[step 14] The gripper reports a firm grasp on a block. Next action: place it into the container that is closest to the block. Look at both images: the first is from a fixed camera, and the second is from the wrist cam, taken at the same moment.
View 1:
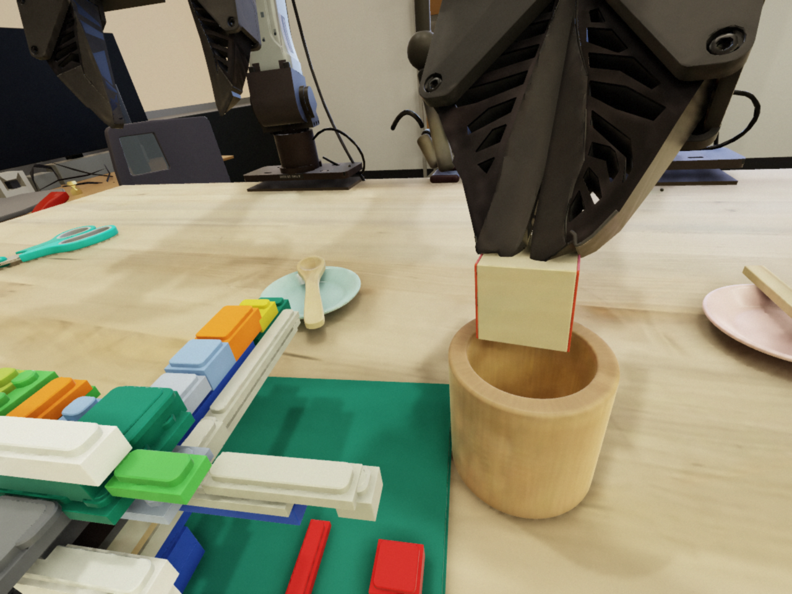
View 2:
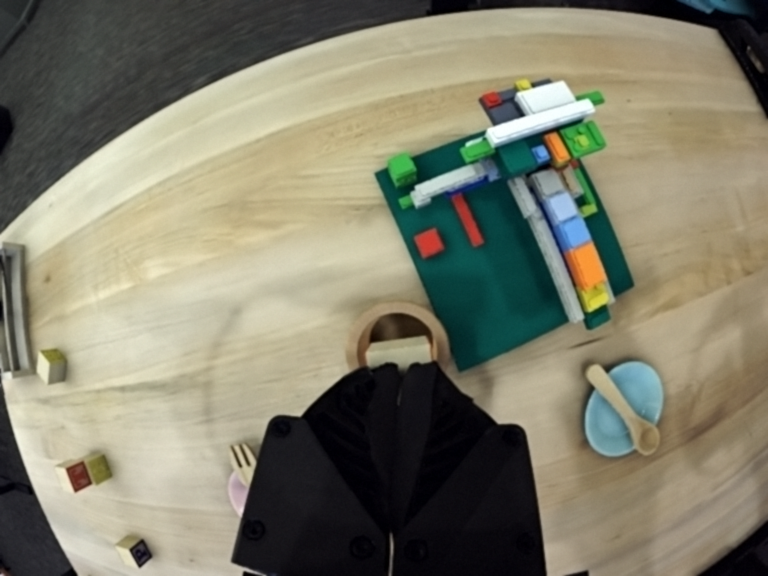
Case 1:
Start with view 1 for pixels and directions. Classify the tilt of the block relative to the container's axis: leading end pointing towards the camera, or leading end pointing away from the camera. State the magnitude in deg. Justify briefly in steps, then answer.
Leading end at (526, 322)
20 mm back along its center line: (528, 273)
If it were straight, that would be at (530, 274)
The difference has a component of 1.0 px away from the camera
At about 1.38 px/mm, that's 1.0 / 1.38 = 0.7 mm
Its tail end leans asin(0.7 / 20) = 2° that way, so its leading end points towards the camera
Answer: towards, 2 degrees

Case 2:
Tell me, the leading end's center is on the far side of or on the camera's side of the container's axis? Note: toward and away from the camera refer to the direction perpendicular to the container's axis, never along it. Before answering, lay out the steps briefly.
Leading end at (526, 322), container at (528, 352)
Gap along the axis ≈ 8.3 mm
Pushed straight in, it lands at (524, 340)
Its miss has a component of 10.6 px away from the camera
Scale that way ≈ 1.68 px/mm
Offset = 10.6 / 1.68 = 6.3 mm
Answer: far side

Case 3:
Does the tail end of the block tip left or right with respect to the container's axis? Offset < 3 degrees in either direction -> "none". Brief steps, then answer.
Leading end at (526, 322)
20 mm back along its center line: (528, 273)
If it were straight, that would be at (530, 274)
The difference has a component of 1.9 px left
At about 3.11 px/mm, that's 1.9 / 3.11 = 0.6 mm
Its tail end leans asin(0.6 / 20) = 2° that way, so its leading end points right
Answer: none

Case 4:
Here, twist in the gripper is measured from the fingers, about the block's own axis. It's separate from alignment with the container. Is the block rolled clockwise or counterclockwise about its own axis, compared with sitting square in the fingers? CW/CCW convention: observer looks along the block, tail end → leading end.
counterclockwise
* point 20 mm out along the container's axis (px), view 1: (533, 305)
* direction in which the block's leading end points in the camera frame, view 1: [0.12, 0.87, 0.47]
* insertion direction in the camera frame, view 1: [0.10, 0.85, 0.51]
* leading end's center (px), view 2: (402, 366)
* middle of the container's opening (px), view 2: (397, 352)
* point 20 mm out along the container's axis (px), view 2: (394, 359)
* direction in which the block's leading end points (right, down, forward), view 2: [0.06, 0.01, 1.00]
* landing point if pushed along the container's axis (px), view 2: (402, 363)

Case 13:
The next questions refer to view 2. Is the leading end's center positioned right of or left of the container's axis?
right

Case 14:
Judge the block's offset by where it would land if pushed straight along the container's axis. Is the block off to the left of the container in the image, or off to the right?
It's off to the right.

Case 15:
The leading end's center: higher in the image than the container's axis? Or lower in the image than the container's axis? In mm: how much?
lower, 5.8 mm

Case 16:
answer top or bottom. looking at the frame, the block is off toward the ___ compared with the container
bottom
